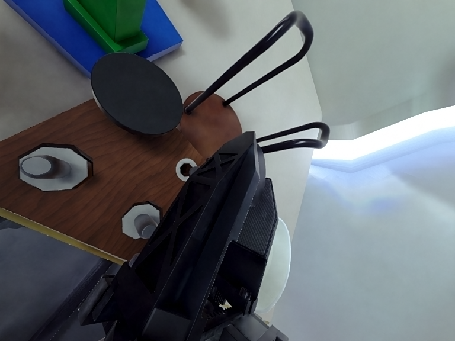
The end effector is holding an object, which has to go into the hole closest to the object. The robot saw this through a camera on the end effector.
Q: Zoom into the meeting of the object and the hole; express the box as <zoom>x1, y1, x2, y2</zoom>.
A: <zoom>130, 120, 230, 220</zoom>
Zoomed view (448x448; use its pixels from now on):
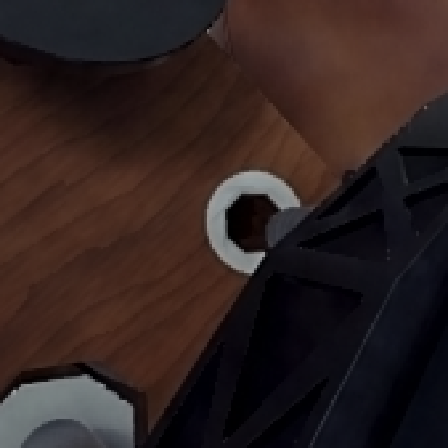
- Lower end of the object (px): (279, 231)
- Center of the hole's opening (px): (257, 222)
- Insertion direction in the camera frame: [-0.67, 0.07, 0.74]
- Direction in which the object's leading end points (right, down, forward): [-0.83, -0.02, 0.56]
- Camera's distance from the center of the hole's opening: 12.3 cm
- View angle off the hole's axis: 26 deg
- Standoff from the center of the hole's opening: 3.9 mm
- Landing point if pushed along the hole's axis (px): (270, 232)
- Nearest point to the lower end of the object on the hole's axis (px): (266, 221)
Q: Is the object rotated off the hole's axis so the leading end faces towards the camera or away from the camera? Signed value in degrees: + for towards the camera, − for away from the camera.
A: 13
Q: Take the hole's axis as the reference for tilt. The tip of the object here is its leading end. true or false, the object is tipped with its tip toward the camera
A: true
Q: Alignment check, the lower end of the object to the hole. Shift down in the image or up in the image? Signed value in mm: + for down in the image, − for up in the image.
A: -2.3
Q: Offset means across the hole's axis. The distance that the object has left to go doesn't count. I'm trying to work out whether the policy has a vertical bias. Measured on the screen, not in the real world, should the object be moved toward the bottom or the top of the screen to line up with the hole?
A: Top
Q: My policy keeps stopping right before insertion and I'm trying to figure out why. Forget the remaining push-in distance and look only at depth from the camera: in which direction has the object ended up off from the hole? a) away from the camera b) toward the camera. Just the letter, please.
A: a
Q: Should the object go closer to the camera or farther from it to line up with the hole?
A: Closer
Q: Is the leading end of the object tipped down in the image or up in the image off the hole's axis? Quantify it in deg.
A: Up, 6 deg
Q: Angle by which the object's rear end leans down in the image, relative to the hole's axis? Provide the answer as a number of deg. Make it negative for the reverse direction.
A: 6
